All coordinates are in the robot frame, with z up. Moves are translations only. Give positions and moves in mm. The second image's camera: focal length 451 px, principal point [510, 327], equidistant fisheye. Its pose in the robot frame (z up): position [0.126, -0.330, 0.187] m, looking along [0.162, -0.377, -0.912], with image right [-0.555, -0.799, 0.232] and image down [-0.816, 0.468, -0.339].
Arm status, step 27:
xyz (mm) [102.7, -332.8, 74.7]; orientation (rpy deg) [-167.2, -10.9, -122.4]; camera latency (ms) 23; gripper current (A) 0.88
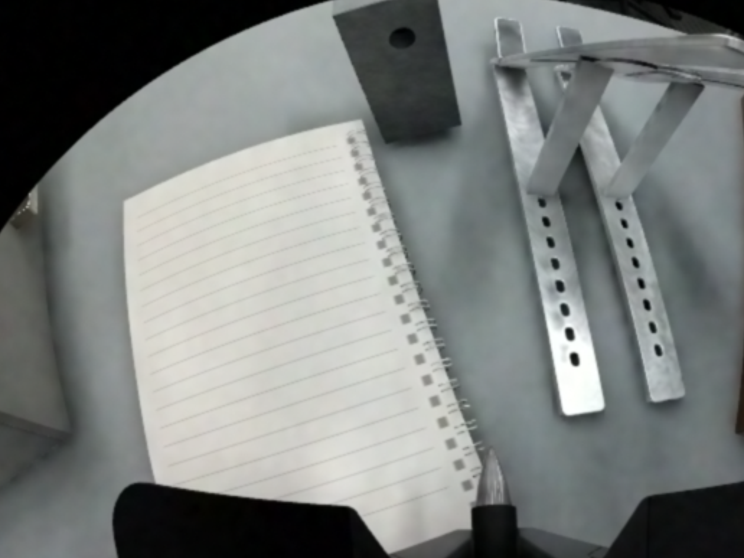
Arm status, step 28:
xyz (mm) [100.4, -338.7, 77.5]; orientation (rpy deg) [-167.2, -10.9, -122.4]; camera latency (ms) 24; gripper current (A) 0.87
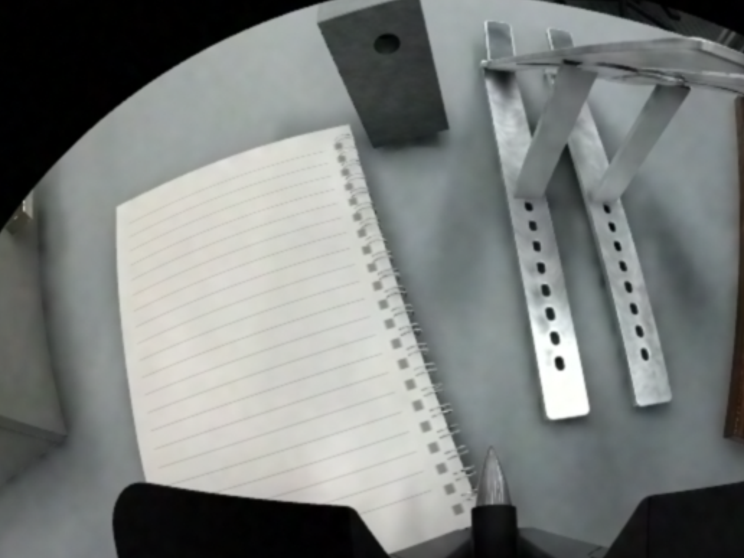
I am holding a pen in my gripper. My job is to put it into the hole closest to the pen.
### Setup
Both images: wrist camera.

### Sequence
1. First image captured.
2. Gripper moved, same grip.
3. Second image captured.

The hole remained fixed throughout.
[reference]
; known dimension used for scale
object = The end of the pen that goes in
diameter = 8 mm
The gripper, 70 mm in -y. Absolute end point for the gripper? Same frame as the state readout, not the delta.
[100.4, -408.7, 77.5]
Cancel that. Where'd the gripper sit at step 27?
[102.7, -332.8, 74.7]
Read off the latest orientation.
[-167.2, -10.9, -122.4]
